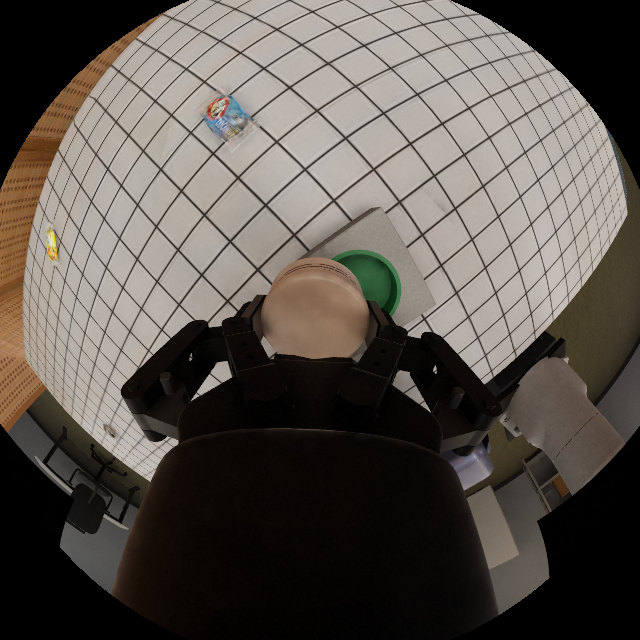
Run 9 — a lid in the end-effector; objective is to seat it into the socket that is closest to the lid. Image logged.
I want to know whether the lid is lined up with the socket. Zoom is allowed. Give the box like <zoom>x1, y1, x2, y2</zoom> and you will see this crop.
<zoom>220, 150, 460, 390</zoom>
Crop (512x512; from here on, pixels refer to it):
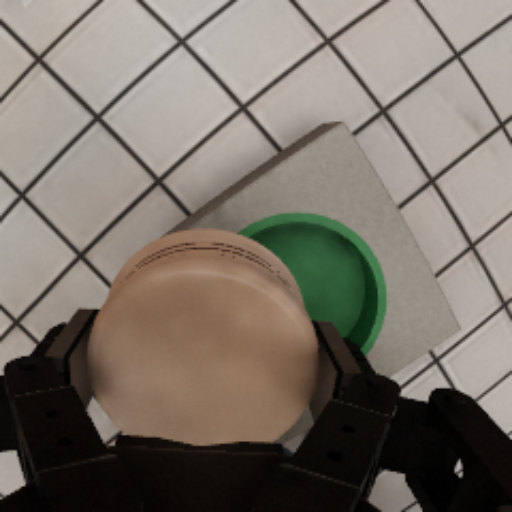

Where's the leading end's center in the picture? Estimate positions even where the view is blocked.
x=204, y=325

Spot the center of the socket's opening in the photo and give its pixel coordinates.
x=295, y=307

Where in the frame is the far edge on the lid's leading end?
x=229, y=403

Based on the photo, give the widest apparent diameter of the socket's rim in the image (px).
170 px

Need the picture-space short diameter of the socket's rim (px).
159 px

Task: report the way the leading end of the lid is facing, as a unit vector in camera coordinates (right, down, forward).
[0.01, -0.52, 0.85]

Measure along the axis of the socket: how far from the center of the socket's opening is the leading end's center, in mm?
30.2 mm

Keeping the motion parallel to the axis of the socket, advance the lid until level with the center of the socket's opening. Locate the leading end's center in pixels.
x=205, y=296

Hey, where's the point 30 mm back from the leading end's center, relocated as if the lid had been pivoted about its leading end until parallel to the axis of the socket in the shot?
x=204, y=365

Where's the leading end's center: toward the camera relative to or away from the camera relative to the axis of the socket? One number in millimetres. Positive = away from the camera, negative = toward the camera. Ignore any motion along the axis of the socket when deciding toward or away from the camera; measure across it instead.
-13.4

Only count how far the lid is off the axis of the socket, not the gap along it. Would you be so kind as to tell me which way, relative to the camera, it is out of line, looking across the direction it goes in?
Toward the camera

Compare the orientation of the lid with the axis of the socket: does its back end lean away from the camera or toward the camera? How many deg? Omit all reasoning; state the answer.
Away, 5.8°

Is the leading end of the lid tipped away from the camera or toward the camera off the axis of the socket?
Toward

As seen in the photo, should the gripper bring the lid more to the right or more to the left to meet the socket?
It should bring it more to the right.

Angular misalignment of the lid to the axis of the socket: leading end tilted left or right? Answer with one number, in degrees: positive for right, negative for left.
2.6

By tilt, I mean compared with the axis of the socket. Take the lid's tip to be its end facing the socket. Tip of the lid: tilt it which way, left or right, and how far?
2.6° to the left
